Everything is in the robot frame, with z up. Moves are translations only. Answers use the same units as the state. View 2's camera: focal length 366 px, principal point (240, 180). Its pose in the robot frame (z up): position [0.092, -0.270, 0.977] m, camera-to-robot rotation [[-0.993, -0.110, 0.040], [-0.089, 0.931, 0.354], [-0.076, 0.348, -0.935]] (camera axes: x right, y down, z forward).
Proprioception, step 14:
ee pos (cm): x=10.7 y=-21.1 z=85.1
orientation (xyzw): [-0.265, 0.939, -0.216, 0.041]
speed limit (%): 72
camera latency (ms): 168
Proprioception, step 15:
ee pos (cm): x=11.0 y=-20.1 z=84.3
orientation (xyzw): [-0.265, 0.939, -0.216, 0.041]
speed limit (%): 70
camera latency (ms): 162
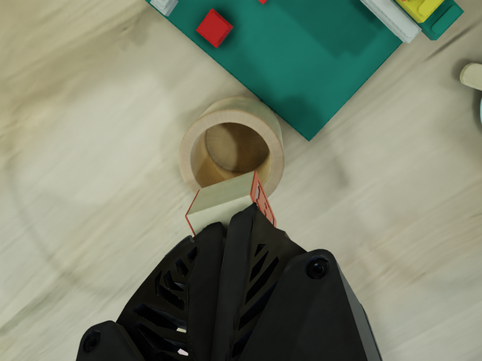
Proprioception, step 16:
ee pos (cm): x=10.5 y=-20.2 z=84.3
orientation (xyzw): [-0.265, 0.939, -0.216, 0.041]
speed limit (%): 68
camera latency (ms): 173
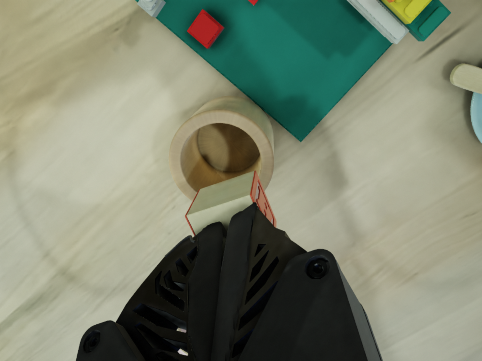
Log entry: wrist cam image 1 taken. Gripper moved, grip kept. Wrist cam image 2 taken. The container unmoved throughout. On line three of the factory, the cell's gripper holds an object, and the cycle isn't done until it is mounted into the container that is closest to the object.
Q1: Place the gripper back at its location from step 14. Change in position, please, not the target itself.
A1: x=0.2 y=-0.9 z=0.8
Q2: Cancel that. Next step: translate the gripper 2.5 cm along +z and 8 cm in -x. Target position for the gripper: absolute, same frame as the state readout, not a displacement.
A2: x=2.5 y=-20.2 z=86.8
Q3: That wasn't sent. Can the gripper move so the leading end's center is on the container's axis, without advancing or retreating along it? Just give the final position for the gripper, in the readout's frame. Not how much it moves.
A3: x=11.8 y=-21.5 z=84.3
